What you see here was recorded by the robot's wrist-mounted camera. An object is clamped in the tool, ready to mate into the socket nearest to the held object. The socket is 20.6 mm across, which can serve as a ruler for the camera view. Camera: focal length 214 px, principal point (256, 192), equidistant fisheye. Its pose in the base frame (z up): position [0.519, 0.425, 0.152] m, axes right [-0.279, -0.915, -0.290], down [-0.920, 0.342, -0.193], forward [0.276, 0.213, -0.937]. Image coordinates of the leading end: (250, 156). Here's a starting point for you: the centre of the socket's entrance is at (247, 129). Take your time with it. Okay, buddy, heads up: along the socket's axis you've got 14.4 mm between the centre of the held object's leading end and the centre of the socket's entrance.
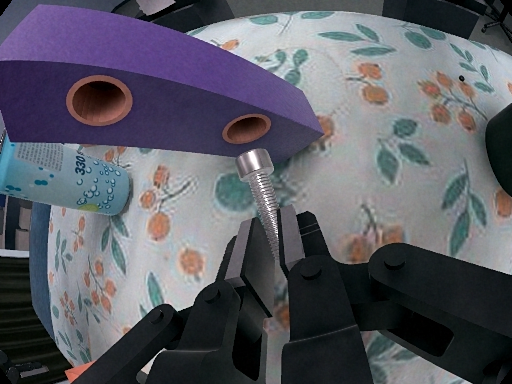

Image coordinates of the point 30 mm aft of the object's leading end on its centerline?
(271, 215)
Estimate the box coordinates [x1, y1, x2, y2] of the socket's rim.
[226, 116, 266, 141]
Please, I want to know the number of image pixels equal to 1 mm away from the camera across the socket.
1.1
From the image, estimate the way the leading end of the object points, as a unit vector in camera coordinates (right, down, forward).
[-0.31, -0.93, 0.21]
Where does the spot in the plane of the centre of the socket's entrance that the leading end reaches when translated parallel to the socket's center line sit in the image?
(243, 132)
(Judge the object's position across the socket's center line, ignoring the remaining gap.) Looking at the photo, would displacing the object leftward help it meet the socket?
No
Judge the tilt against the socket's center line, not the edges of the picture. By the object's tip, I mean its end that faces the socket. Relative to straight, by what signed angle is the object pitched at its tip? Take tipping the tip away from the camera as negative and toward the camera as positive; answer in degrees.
+4.2°
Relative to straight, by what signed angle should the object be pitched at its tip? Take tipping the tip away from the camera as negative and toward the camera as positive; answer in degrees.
-4.2°
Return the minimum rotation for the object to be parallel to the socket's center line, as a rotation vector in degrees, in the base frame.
[0, 4, -1]
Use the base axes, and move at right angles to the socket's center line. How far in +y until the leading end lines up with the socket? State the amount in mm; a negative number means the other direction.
-2.3
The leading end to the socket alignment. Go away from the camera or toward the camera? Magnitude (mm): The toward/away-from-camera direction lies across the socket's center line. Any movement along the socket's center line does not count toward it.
Toward, 0.8 mm
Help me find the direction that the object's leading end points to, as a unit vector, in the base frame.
[1.00, 0.01, 0.08]
